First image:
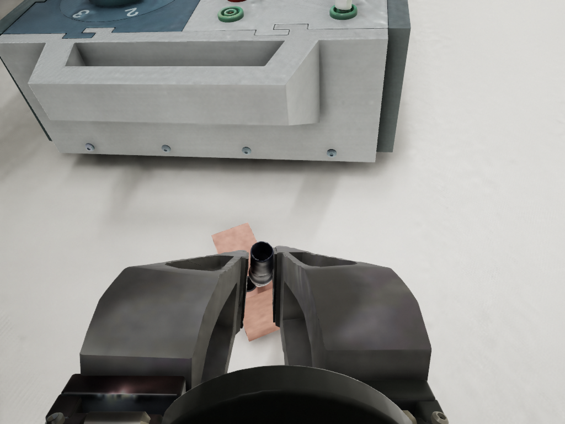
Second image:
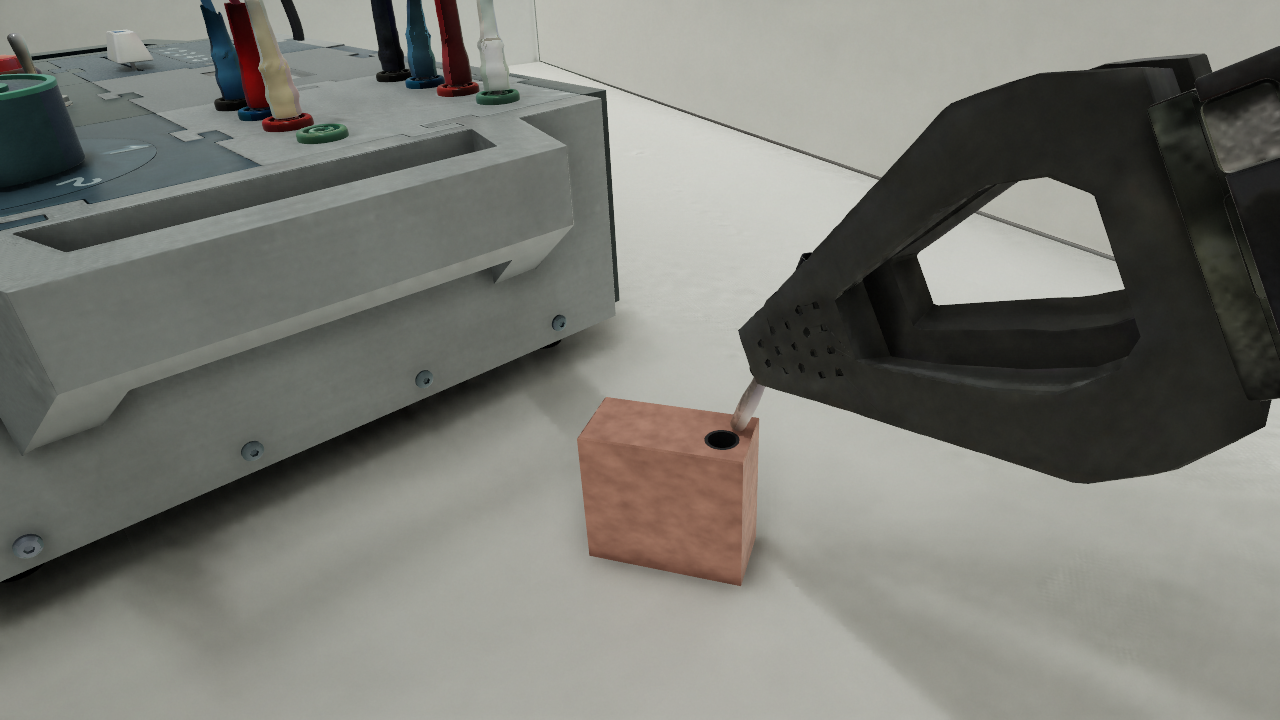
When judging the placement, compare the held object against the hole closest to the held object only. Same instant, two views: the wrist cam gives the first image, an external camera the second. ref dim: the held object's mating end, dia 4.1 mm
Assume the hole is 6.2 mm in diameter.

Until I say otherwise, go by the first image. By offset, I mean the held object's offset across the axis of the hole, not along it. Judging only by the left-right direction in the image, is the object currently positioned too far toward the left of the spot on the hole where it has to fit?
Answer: No
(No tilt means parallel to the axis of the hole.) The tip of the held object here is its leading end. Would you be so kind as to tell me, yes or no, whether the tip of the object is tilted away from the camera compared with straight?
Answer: Yes
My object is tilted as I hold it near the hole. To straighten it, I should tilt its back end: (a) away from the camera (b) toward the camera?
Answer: a
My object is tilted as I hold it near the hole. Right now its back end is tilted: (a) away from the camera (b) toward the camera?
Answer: b
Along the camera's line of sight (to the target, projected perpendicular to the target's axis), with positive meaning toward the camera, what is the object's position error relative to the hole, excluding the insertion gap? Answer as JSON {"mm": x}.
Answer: {"mm": 1.7}
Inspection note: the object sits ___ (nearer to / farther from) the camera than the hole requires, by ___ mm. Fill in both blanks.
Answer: Nearer to, 1.7 mm
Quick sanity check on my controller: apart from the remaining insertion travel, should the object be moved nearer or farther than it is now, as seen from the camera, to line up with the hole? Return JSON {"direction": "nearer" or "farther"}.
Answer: {"direction": "farther"}
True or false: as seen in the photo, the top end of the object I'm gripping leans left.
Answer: False
